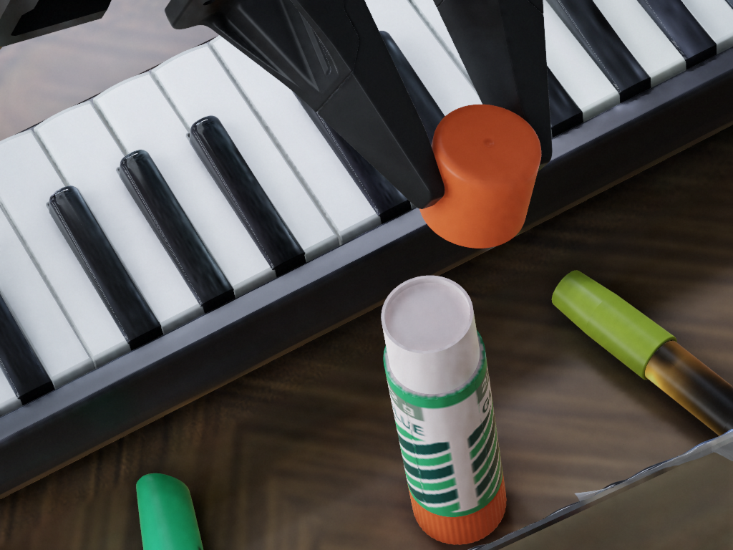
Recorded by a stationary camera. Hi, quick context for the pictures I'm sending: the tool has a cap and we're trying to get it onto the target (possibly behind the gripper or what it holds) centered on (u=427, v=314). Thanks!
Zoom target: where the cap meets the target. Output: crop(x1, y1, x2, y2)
crop(290, 60, 610, 380)
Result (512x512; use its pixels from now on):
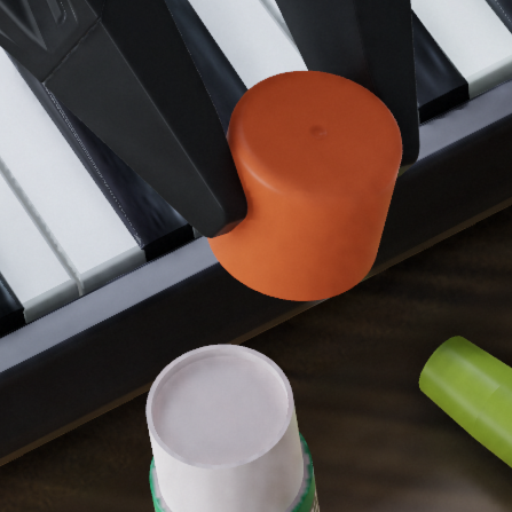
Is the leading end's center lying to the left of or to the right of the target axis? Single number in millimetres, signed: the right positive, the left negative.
+14.8
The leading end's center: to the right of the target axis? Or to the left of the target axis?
Right
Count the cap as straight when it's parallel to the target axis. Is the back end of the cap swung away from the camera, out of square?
Yes
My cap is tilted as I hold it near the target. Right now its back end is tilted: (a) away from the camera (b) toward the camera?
a
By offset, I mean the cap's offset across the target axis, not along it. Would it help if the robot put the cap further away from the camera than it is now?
No
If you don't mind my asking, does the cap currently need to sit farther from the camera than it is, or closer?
closer
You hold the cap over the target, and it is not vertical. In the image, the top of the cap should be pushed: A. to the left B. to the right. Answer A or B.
A
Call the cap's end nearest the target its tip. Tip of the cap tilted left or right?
Left
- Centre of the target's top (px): [219, 406]
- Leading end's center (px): [291, 234]
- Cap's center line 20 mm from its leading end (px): [314, 146]
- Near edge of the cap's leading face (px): [304, 302]
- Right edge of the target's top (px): [293, 394]
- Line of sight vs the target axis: 33°
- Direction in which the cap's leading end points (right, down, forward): [-0.14, 0.62, 0.77]
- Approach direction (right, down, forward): [0.11, 0.55, 0.83]
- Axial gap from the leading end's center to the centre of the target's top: 37.1 mm
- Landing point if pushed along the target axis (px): [310, 371]
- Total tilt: 15°
